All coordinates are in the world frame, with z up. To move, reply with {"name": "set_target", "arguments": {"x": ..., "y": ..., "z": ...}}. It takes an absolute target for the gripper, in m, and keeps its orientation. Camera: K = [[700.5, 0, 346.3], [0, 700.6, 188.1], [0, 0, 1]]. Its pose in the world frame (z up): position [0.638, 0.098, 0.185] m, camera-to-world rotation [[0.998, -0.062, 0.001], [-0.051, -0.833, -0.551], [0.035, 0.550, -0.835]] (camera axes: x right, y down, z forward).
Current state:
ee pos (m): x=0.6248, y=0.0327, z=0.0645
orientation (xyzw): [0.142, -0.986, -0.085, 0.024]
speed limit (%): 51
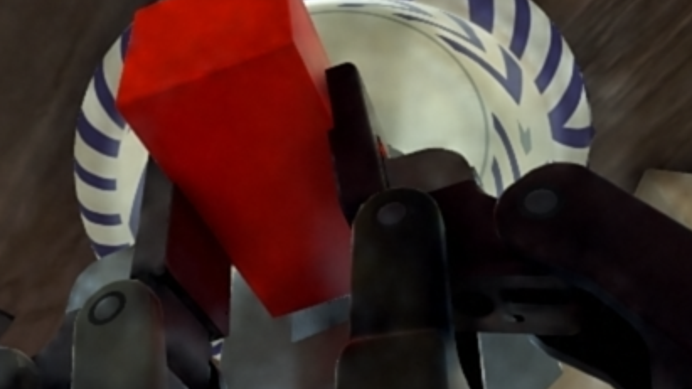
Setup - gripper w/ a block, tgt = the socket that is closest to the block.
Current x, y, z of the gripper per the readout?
x=0.6248, y=0.0327, z=0.0645
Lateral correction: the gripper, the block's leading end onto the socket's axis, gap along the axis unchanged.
{"name": "set_target", "arguments": {"x": 0.6245, "y": 0.0325, "z": 0.0628}}
